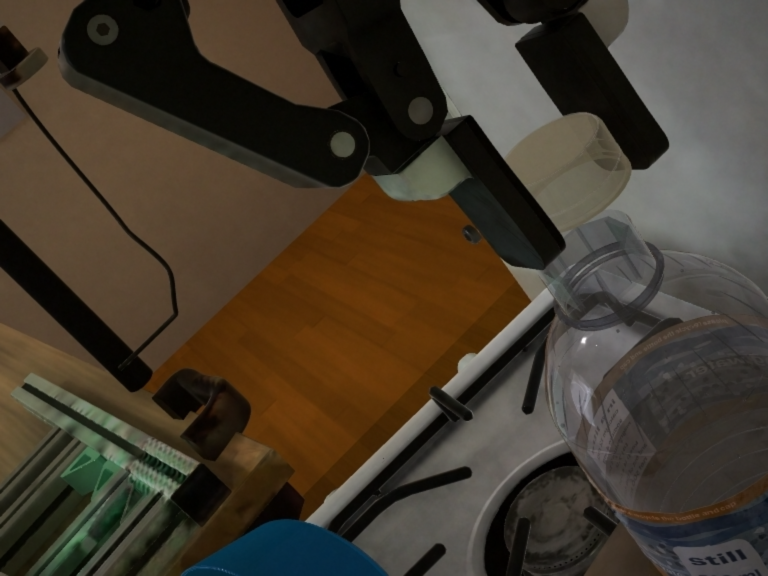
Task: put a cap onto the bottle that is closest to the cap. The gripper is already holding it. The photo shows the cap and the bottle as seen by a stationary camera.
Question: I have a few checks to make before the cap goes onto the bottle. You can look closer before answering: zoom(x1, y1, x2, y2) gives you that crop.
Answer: zoom(460, 120, 710, 370)
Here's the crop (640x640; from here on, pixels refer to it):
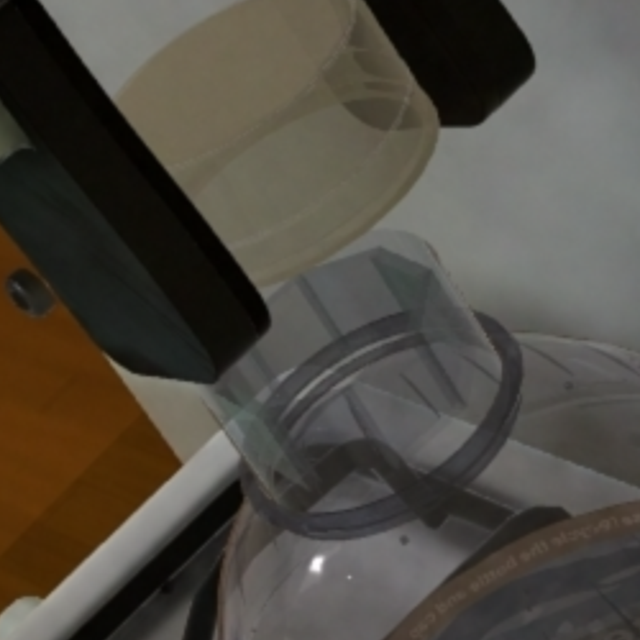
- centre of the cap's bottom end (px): (295, 190)
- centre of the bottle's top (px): (321, 331)
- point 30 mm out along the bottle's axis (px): (157, 82)
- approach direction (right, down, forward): [0.56, 0.69, 0.46]
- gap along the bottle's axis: 13.8 mm
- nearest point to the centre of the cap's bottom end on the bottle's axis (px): (248, 220)
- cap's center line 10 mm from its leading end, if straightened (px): (240, 105)
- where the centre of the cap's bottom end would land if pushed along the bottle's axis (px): (367, 303)
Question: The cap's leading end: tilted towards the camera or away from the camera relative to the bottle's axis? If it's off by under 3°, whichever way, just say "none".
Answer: none
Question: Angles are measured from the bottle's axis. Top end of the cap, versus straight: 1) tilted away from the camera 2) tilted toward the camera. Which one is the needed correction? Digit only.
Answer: 2
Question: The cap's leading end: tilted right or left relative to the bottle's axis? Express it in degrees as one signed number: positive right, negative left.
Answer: 0
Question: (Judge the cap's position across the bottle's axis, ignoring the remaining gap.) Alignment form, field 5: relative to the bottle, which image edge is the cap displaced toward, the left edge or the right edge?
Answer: Right edge
